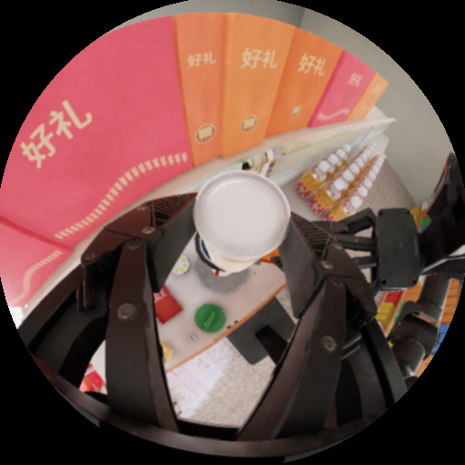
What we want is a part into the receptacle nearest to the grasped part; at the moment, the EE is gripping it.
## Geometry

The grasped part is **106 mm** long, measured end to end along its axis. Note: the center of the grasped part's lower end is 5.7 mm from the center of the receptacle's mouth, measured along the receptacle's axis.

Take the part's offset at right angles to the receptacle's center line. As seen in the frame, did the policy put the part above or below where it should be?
Below
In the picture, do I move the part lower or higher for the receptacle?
Move it higher in the picture.
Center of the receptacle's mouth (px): x=225, y=240
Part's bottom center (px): x=232, y=247
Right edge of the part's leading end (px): x=257, y=247
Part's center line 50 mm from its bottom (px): x=236, y=235
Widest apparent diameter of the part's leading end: 50 px
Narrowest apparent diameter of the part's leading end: 48 px
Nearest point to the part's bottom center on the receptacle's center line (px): x=225, y=239
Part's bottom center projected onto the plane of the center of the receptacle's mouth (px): x=232, y=248
